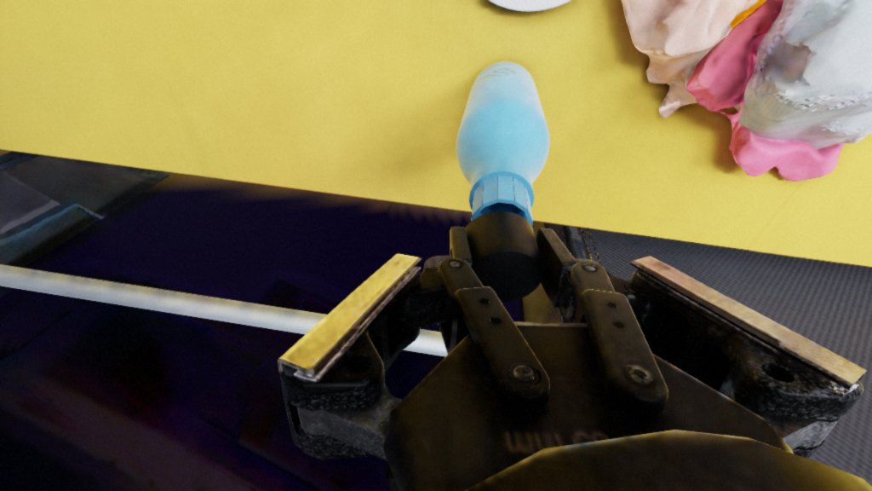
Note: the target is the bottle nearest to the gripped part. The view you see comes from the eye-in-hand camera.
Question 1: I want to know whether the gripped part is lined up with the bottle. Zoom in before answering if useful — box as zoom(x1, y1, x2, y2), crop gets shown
zoom(390, 160, 550, 320)
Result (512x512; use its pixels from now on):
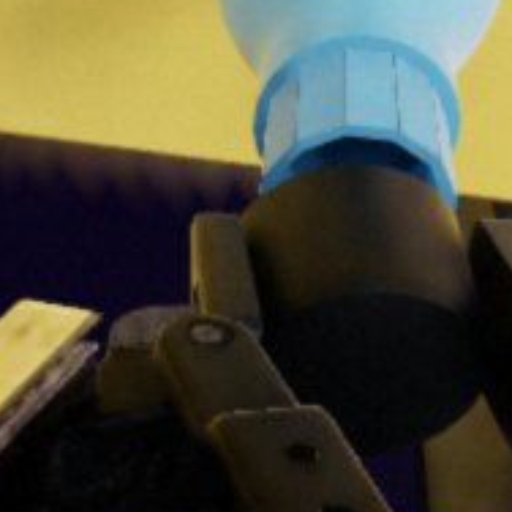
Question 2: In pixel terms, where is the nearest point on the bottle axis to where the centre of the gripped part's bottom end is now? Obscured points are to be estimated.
[355, 230]
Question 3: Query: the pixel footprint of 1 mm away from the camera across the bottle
5.1
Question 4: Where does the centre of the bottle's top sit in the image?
[355, 210]
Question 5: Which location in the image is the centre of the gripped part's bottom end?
[341, 255]
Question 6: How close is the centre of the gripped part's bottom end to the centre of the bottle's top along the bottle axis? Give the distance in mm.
5.4 mm
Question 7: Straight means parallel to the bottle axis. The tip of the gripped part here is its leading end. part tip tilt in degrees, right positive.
-7
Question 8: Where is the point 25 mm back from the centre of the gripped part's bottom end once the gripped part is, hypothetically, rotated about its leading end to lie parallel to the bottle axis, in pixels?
[341, 362]
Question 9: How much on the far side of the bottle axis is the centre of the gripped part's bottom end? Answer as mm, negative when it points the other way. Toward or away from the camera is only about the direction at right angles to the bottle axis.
5.0
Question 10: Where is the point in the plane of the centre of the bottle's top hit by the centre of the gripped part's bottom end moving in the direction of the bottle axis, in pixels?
[341, 235]
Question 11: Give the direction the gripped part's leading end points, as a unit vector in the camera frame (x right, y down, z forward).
[0.01, -0.69, 0.73]
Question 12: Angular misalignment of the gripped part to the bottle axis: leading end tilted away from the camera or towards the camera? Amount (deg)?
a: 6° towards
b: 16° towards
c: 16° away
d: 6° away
a
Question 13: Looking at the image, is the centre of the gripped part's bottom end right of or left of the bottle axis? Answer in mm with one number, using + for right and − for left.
-2.2
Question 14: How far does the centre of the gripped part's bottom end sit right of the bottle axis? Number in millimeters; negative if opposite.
-2.2
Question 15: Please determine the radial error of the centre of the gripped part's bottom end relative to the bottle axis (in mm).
5.5 mm
